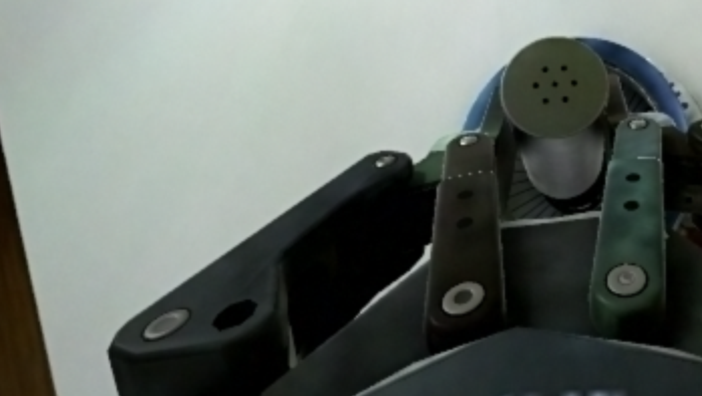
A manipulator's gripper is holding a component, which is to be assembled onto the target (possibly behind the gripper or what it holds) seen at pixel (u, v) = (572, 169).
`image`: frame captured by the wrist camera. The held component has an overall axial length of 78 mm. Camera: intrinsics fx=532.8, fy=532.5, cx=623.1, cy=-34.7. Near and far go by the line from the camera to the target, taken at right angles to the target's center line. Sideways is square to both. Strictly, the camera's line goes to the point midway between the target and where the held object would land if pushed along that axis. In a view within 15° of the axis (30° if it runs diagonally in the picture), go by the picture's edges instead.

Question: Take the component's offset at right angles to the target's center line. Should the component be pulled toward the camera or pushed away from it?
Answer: pulled
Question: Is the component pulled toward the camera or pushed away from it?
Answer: pushed
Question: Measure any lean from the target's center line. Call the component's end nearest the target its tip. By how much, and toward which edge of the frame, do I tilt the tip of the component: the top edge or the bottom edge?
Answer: 12° toward the top edge
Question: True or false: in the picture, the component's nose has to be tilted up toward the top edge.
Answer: True
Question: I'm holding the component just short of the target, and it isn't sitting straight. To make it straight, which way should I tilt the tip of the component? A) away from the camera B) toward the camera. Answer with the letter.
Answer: B
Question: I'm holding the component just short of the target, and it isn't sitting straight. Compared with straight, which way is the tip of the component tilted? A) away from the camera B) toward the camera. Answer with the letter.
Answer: A
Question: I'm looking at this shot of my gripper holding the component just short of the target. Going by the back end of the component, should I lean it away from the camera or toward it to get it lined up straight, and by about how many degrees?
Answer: Away from the camera, 8°
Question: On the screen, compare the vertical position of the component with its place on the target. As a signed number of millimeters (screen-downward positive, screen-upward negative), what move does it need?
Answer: +2.6 mm
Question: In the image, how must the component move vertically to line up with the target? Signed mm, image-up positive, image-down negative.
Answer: -2.6 mm
